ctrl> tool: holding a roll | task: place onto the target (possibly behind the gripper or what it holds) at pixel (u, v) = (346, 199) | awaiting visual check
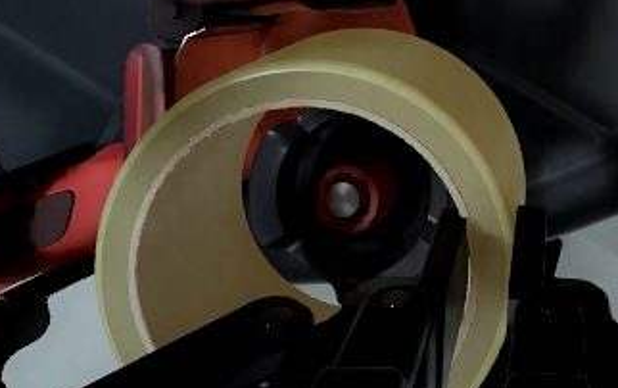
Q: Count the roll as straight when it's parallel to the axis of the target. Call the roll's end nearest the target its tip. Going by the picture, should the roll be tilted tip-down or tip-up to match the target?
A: tip-down
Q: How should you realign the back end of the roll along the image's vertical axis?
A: Tilt it up
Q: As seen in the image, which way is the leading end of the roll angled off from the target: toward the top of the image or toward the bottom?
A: top
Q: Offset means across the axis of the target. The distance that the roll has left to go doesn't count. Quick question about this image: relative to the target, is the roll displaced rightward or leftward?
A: It's displaced rightward.
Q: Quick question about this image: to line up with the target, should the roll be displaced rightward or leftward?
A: It should be displaced leftward.
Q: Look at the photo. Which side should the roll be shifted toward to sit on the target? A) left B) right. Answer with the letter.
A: A
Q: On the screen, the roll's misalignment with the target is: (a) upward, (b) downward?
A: (a) upward
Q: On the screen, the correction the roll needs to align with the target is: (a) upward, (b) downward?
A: (b) downward
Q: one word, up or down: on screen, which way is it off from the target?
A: up
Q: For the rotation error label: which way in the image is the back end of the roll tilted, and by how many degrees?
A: Right, 7°
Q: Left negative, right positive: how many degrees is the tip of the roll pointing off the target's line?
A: -7°
